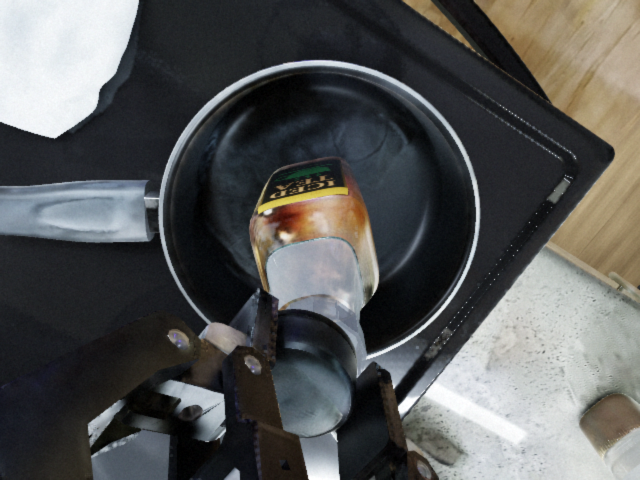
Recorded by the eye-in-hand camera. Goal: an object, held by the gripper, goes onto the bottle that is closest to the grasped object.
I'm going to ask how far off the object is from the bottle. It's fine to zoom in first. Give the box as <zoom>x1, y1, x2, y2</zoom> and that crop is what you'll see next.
<zoom>170, 220, 410, 460</zoom>
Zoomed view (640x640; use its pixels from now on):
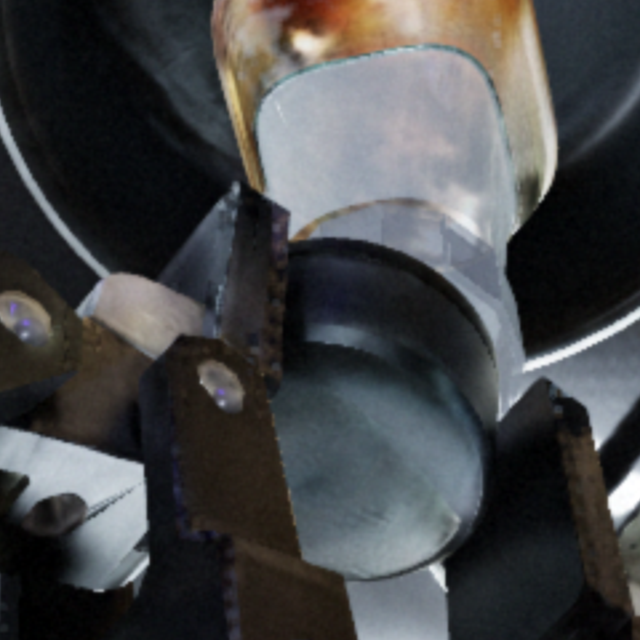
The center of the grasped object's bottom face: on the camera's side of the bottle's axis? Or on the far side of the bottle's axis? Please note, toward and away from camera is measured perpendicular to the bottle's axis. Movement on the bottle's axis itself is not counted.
Camera's side
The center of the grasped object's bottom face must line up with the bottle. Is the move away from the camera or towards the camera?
Away
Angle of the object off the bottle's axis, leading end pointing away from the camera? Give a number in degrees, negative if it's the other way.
-6
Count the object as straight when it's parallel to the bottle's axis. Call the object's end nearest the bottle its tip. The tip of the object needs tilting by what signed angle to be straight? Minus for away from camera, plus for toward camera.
-6°
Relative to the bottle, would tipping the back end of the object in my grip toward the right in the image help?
Yes
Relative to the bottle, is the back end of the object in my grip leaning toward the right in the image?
No
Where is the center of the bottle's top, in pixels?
[394, 371]
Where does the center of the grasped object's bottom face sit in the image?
[350, 362]
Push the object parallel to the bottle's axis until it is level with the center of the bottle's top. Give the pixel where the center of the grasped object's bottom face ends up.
[352, 340]
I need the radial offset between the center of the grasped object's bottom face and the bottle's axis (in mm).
7.3 mm
